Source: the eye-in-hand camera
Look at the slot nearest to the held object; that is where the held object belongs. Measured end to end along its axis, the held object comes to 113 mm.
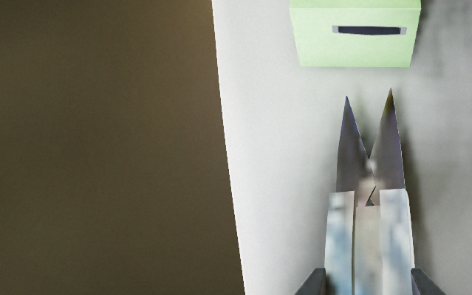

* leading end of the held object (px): (368, 91)
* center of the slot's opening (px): (369, 30)
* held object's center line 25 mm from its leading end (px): (369, 151)
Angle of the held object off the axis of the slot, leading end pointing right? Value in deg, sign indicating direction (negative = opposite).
-1
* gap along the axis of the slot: 24 mm
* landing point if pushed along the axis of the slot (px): (368, 40)
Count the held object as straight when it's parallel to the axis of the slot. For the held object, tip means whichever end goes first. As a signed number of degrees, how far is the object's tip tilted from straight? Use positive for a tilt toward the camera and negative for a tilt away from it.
-3°
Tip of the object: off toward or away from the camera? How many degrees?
Away, 3°
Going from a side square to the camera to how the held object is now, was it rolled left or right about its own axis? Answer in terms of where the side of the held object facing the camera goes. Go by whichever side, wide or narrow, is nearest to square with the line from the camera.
left
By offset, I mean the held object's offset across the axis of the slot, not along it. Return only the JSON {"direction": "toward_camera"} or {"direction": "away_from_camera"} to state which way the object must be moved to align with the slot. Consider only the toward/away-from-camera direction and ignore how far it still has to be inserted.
{"direction": "toward_camera"}
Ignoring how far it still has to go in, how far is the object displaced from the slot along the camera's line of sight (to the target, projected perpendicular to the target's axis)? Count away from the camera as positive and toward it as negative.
+5 mm
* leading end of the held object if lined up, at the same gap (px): (369, 82)
